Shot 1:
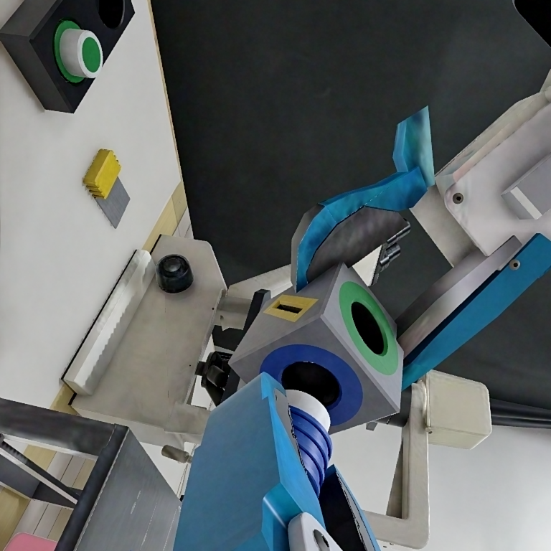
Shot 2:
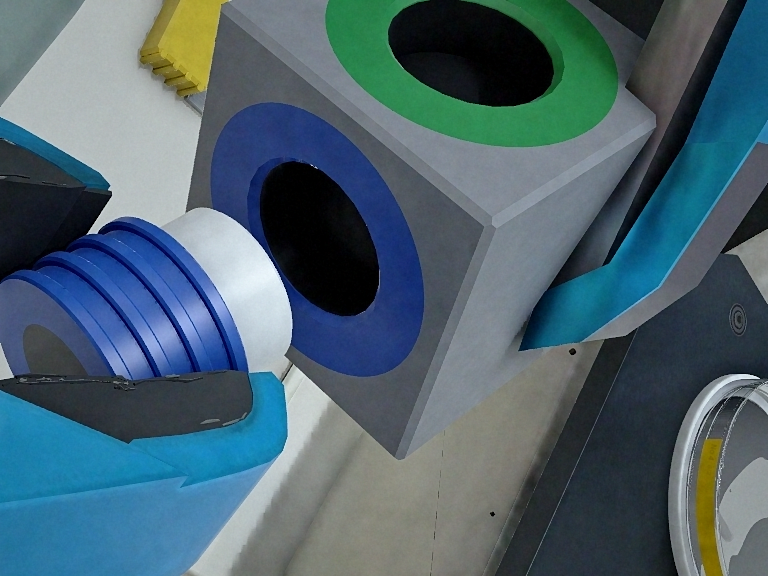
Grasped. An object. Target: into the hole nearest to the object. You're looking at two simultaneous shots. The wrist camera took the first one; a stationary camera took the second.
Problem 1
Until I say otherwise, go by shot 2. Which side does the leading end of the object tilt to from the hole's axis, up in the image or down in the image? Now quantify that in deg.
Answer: up, 1°

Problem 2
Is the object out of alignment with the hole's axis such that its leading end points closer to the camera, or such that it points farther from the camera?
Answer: closer

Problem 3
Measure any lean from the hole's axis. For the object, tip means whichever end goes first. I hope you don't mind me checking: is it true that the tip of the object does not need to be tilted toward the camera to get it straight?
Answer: Yes

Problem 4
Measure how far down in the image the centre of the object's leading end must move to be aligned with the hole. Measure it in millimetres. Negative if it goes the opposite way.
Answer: +0.4
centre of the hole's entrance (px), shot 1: [309, 387]
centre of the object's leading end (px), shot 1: [300, 412]
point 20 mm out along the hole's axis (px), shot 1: [300, 414]
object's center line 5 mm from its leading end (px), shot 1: [296, 419]
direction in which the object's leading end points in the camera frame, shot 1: [0.37, -0.47, 0.80]
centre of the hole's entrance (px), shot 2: [311, 243]
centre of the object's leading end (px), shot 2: [237, 283]
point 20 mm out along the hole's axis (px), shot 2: [235, 287]
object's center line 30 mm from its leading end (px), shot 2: [107, 360]
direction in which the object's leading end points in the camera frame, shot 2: [0.70, -0.45, 0.55]
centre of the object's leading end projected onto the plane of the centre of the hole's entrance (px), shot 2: [309, 241]
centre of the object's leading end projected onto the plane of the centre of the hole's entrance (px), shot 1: [308, 386]
